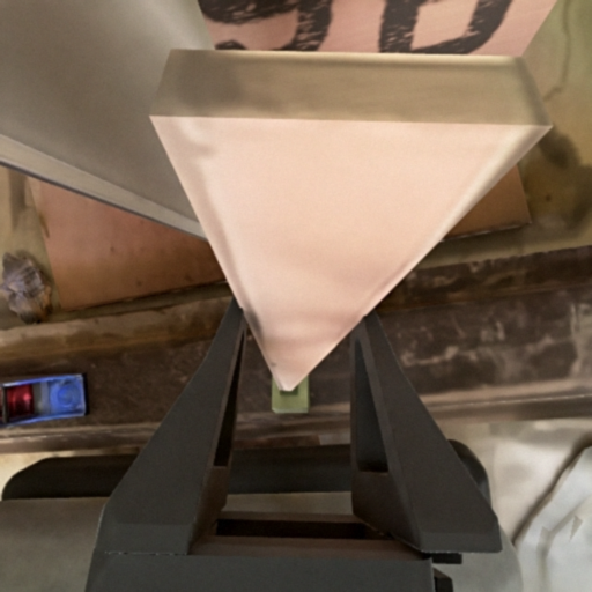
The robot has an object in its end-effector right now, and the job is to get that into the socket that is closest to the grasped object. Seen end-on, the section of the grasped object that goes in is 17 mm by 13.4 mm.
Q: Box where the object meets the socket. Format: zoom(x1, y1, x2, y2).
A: zoom(220, 330, 340, 450)
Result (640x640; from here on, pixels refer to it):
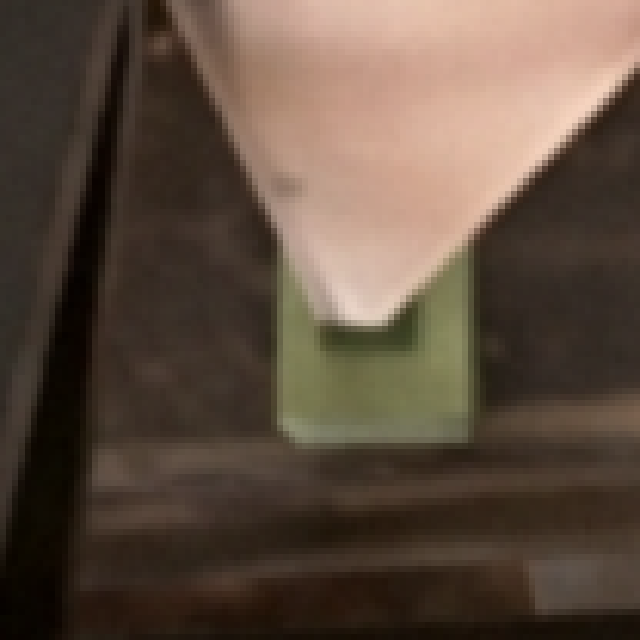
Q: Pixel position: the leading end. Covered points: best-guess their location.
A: (354, 258)
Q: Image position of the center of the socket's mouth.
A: (367, 287)
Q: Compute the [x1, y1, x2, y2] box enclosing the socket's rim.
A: [319, 225, 417, 351]
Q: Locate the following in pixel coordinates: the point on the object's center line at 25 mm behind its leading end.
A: (362, 214)
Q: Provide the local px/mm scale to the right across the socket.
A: 6.8
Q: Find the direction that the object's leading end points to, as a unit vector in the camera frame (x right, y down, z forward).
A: [-0.07, 0.43, 0.90]
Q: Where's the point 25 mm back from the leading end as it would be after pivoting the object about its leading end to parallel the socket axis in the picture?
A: (344, 223)
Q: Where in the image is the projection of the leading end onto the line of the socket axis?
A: (359, 256)
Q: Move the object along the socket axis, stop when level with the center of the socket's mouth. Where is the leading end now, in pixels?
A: (362, 290)
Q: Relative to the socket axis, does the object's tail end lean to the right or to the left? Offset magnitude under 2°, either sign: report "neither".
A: Right
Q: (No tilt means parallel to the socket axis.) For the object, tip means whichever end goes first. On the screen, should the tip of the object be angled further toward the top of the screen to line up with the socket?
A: Yes
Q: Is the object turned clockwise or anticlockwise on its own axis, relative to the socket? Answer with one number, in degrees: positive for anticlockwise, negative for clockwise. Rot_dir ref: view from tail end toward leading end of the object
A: -2.8
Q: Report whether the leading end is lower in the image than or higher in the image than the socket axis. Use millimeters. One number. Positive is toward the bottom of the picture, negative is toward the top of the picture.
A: 0.3
